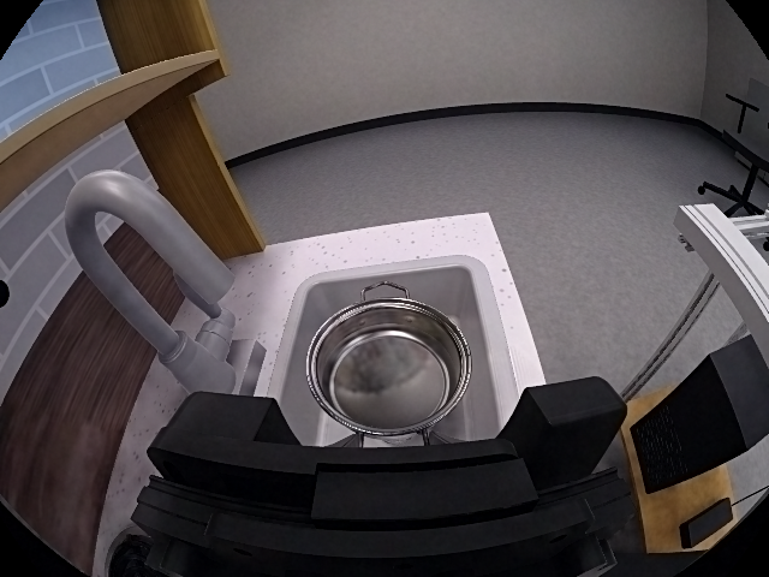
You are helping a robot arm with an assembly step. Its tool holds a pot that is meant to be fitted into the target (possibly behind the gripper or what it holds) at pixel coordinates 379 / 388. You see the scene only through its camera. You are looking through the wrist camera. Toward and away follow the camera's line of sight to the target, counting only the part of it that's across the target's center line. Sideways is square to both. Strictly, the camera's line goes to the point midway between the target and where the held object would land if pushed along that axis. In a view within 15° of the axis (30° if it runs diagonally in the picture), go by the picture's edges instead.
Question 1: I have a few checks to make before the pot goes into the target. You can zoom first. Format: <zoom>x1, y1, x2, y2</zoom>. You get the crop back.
<zoom>220, 127, 670, 577</zoom>
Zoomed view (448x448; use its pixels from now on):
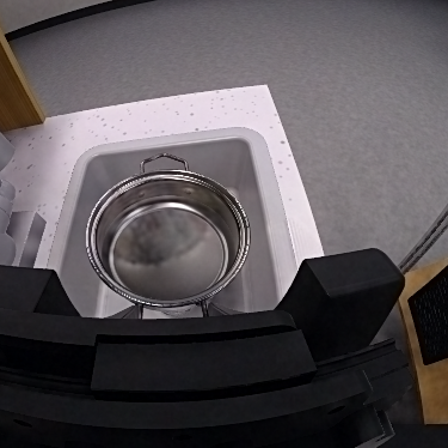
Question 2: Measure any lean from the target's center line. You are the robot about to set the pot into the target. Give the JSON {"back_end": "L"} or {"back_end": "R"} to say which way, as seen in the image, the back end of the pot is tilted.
{"back_end": "R"}
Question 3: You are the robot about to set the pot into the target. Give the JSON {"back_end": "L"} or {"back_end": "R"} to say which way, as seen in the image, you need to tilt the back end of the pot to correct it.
{"back_end": "L"}
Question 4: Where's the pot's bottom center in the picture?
(168, 252)
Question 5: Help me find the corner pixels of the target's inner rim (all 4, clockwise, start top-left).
(87, 154), (247, 133), (292, 427), (32, 413)
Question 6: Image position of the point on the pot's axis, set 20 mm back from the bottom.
(167, 237)
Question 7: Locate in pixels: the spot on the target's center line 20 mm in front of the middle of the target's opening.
(151, 246)
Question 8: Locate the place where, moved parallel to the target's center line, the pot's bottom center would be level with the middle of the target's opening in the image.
(170, 258)
